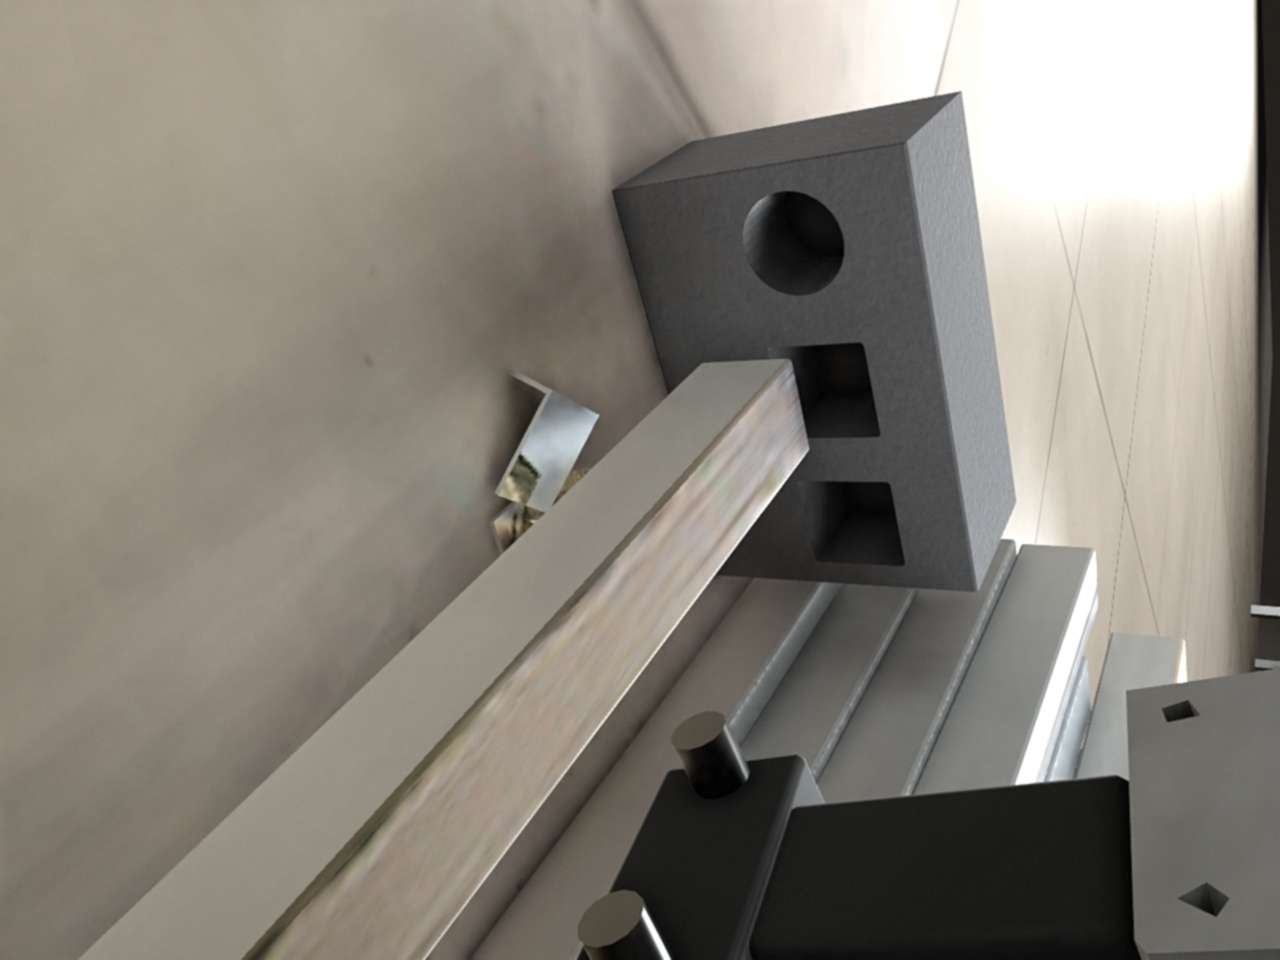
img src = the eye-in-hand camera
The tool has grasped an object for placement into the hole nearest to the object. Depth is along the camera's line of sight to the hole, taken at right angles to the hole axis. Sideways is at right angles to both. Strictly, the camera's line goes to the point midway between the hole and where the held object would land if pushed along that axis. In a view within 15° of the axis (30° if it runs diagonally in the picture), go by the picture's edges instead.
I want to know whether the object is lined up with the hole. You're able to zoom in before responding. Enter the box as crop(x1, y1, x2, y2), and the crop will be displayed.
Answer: crop(510, 110, 970, 570)
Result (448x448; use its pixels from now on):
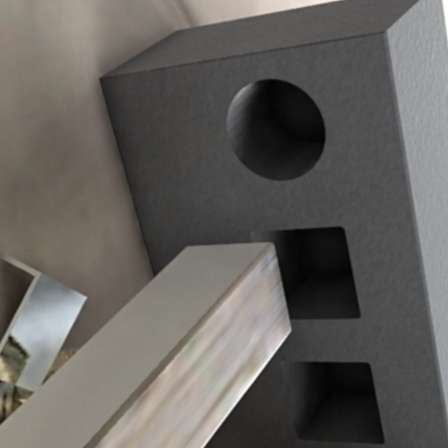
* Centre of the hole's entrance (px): (305, 275)
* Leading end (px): (238, 289)
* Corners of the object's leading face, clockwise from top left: (184, 246), (273, 242), (291, 332), (205, 332)
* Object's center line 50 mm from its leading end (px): (140, 399)
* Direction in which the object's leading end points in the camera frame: [0.47, -0.48, 0.74]
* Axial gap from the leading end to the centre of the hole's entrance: 28.1 mm
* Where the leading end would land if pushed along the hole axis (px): (282, 239)
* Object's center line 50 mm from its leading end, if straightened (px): (138, 402)
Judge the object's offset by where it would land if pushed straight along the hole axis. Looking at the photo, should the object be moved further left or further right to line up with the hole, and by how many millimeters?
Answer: Further right, 10.3 mm
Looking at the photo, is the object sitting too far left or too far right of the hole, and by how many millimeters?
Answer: Too far left, 10.3 mm
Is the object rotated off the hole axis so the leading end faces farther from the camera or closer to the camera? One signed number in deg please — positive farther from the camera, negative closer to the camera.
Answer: 1.2
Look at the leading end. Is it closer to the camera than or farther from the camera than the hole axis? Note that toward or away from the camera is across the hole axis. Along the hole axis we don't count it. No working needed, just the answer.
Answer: Closer
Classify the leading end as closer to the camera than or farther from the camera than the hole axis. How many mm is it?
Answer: Closer, 3.8 mm
